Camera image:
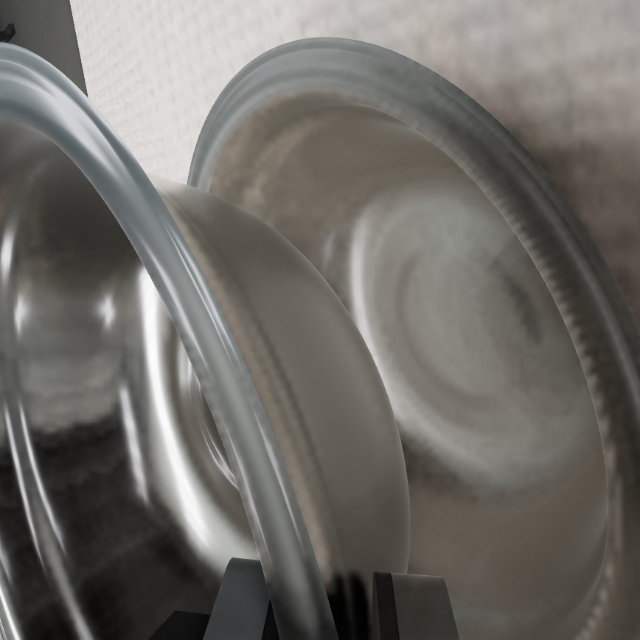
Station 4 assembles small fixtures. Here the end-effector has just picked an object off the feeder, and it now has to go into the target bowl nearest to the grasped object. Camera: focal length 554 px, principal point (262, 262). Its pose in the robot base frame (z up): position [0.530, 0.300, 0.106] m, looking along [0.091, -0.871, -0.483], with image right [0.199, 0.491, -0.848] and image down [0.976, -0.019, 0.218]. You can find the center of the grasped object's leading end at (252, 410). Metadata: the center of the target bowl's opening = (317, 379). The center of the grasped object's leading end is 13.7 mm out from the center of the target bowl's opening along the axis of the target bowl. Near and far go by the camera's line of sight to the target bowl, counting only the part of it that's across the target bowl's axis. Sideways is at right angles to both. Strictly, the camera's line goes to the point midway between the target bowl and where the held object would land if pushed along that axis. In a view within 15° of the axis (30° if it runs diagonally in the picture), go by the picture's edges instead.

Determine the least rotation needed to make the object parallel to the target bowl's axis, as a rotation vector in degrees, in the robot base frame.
[11, 3, 0]
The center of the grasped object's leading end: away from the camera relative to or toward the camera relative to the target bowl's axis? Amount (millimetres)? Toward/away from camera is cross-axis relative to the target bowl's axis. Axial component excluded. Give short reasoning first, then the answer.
Leading end at (252, 410), target bowl at (317, 379)
Gap along the axis ≈ 13.7 mm
Pushed straight in, it lands at (306, 388)
Its miss has a component of 13.8 px away from the camera
Scale that way ≈ 2.32 px/mm
Offset = 13.8 / 2.32 = 5.9 mm
Final answer: Away, 5.9 mm
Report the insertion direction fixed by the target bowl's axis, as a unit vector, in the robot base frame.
[0.00, 0.00, -1.00]
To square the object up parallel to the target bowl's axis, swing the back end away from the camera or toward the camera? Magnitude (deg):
Away, 11 degrees
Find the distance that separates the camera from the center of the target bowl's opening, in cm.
12.0 cm
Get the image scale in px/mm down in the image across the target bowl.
4.9
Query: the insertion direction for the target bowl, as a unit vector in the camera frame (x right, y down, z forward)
[0.85, -0.22, 0.48]
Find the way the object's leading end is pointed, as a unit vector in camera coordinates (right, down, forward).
[0.75, -0.15, 0.64]
